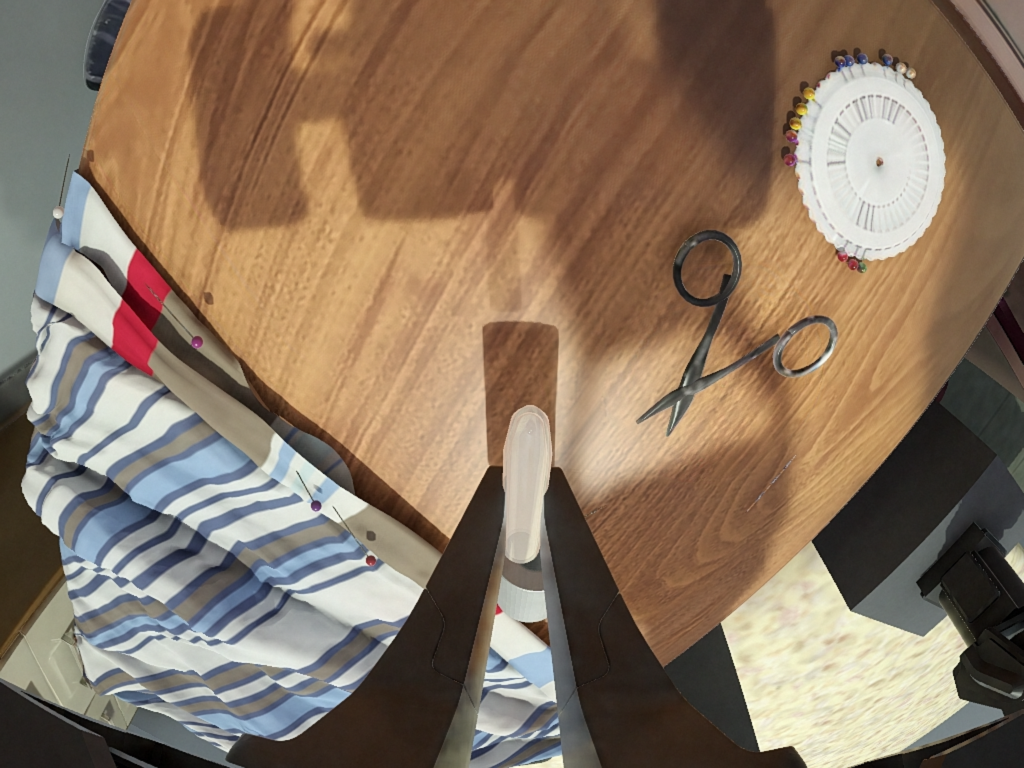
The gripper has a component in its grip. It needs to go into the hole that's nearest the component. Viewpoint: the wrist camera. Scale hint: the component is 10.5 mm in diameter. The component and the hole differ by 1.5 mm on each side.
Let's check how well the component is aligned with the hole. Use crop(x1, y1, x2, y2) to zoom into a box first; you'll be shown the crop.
crop(430, 460, 580, 610)
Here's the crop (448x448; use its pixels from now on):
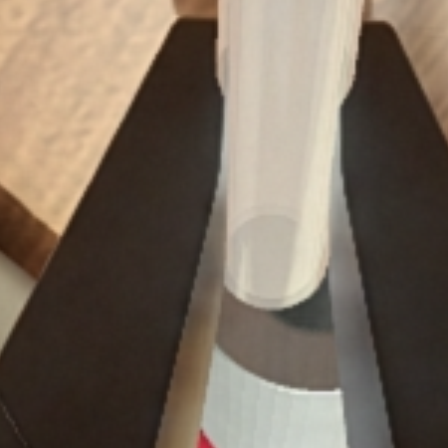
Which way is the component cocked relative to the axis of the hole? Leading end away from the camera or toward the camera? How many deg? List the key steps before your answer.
Leading end at [271, 256]
50 mm back along its center line: [289, 11]
If it were straight, that would be at [295, 1]
The difference has a component of 10.7 px toward the camera
At about 13.39 px/mm, that's 10.7 / 13.39 = 0.8 mm
Its back end leans asin(0.8 / 50) = 1° that way, so its leading end points away from the camera
Answer: Away, 1°
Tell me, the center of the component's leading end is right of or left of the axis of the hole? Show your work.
Leading end at [271, 256], hole at [318, 266]
Gap along the axis ≈ 5.3 mm
Pushed straight in, it lands at [269, 273]
Its miss has a component of 46.6 px left
Scale that way ≈ 10.29 px/mm
Offset = 46.6 / 10.29 = 4.5 mm
Answer: Left
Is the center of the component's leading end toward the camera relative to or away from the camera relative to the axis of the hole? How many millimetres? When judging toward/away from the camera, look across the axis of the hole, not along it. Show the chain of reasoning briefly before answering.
Leading end at [271, 256], hole at [318, 266]
Gap along the axis ≈ 5.3 mm
Pushed straight in, it lands at [269, 273]
Its miss has a component of 13.4 px toward the camera
Scale that way ≈ 9.57 px/mm
Offset = 13.4 / 9.57 = 1.4 mm
Answer: Toward, 1.4 mm
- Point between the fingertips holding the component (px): [272, 54]
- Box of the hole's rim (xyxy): [248, 202, 387, 332]
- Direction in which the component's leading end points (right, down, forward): [-0.01, 0.60, 0.80]
